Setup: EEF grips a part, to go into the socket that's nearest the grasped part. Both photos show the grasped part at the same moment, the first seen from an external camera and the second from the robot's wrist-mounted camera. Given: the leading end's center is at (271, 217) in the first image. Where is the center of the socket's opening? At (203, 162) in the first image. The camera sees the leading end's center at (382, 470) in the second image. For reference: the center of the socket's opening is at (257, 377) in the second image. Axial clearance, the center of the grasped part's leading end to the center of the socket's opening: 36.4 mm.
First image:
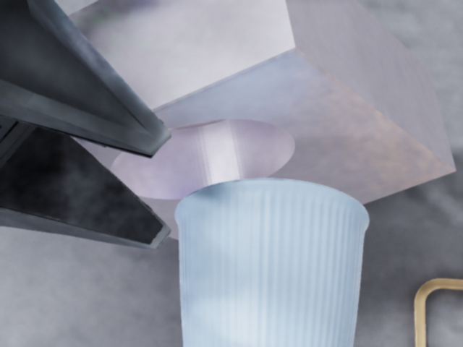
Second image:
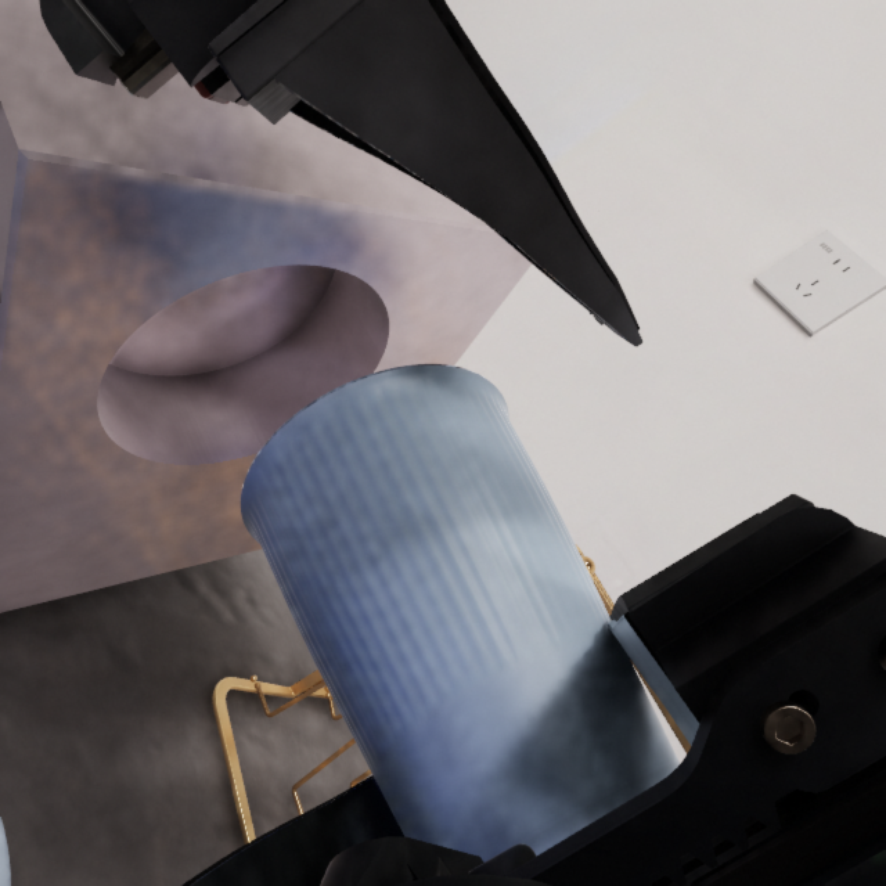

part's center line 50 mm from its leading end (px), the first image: (268, 327)
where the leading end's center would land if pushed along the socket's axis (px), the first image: (257, 143)
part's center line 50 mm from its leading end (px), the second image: (453, 613)

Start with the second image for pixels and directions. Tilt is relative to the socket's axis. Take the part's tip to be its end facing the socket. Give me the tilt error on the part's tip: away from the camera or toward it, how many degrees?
Away from the camera, 12°

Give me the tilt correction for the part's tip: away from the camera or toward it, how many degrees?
Toward the camera, 12°
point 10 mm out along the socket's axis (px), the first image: (206, 181)

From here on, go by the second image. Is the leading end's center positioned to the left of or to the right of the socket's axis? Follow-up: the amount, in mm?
right, 20 mm

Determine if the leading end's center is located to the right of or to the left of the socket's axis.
right
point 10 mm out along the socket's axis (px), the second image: (270, 404)
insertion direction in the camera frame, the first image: [-0.17, -0.91, 0.38]

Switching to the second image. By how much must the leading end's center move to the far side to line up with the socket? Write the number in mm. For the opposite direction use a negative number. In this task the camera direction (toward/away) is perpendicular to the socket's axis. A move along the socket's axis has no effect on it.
-19

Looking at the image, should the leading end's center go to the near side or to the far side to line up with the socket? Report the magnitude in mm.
near side, 19 mm
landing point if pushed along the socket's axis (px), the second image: (332, 379)
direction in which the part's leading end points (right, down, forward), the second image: [-0.42, -0.71, 0.56]

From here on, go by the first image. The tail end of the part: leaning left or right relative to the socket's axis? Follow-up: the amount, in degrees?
left, 12°
